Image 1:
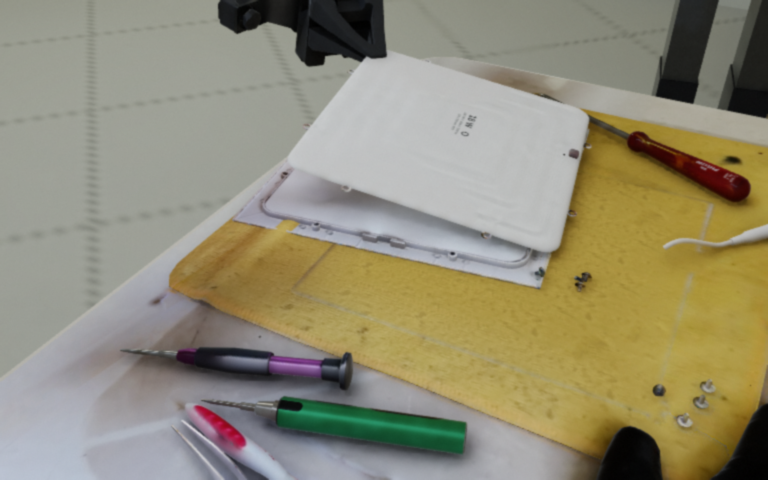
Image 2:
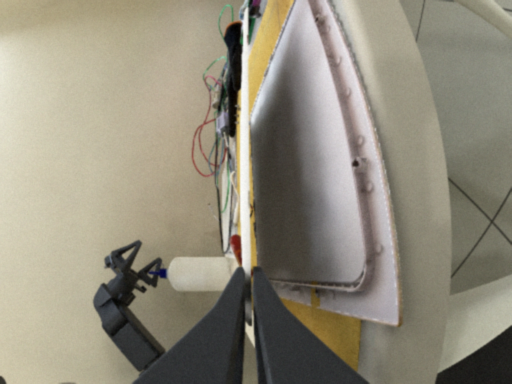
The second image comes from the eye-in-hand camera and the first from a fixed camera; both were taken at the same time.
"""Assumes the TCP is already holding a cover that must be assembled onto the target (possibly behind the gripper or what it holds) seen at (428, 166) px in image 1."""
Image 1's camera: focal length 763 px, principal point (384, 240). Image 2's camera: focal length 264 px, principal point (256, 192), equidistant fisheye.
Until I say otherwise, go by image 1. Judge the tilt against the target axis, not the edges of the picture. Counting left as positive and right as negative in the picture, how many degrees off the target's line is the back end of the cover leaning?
-9.2°
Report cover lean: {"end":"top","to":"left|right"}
{"end":"top","to":"right"}
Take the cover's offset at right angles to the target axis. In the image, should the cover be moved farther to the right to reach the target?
No
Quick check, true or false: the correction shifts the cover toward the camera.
True
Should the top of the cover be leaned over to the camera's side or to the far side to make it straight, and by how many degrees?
To the far side, 4.8 degrees.
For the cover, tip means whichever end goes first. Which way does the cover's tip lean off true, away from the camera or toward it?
Away
